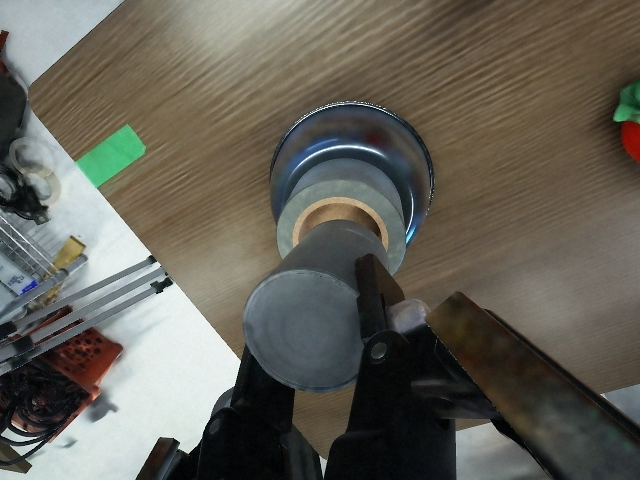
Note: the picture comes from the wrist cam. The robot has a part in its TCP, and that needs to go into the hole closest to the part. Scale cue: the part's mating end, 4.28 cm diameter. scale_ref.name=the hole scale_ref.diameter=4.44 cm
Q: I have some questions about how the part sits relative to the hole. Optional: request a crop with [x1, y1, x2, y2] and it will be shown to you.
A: [130, 140, 470, 480]
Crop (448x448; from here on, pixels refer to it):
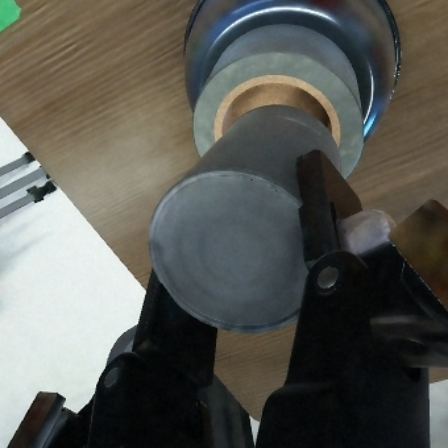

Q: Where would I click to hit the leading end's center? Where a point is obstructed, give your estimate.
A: (279, 163)

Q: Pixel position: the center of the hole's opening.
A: (276, 134)

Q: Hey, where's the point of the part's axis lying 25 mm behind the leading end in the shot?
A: (265, 191)

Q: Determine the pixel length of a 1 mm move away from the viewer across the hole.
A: 2.2

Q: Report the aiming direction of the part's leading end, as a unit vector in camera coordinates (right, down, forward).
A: [0.22, -0.28, 0.93]

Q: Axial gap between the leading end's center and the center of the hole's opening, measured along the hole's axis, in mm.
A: 28.1 mm

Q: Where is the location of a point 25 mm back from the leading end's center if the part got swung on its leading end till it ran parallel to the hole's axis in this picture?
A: (272, 204)

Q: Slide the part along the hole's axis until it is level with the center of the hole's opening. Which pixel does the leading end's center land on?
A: (284, 128)

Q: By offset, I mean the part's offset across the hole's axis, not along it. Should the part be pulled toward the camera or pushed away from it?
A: pushed

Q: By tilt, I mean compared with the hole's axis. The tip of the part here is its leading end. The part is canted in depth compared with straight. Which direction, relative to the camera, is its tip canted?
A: Away from the camera

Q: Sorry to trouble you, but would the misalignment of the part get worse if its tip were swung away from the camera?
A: Yes

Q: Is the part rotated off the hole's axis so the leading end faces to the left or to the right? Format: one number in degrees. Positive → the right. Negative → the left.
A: 7

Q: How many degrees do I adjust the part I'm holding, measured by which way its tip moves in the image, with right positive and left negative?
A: -7°
